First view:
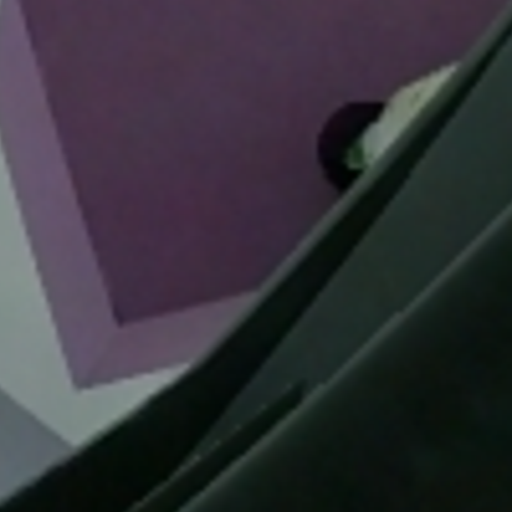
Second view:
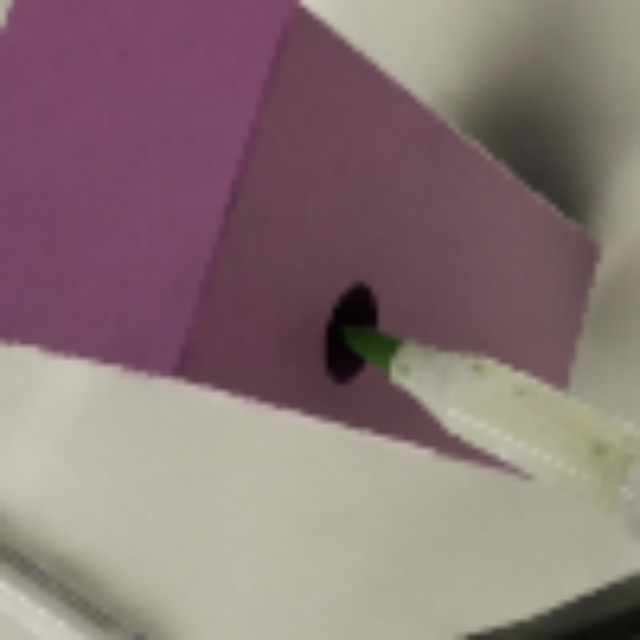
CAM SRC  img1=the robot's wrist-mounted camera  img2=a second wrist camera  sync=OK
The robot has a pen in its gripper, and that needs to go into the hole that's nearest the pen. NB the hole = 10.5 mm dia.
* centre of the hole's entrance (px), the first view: (373, 152)
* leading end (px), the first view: (352, 158)
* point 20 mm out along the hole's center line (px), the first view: (450, 64)
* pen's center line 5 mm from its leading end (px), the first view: (375, 150)
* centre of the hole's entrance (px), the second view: (351, 333)
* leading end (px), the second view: (345, 331)
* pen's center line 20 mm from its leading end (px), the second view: (508, 414)
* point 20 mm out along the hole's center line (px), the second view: (526, 369)
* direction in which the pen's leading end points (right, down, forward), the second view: [-0.87, -0.36, 0.35]
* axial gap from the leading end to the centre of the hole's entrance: 0.6 mm
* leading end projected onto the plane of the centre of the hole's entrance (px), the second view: (340, 330)
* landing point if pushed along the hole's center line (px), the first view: (350, 160)
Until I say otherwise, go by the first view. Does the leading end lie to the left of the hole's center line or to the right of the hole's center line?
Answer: left
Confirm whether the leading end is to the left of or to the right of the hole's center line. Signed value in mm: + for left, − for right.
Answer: 2.2
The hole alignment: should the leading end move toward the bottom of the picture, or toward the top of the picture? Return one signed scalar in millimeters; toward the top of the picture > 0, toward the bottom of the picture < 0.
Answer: 1.1
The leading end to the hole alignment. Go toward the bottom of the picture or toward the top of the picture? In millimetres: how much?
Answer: up, 1.1 mm
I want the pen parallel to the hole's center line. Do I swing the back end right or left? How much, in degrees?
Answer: left, 6°
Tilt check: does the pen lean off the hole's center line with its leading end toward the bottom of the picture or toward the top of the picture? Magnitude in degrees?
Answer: up, 12°
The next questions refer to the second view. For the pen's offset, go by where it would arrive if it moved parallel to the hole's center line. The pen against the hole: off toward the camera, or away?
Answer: toward the camera
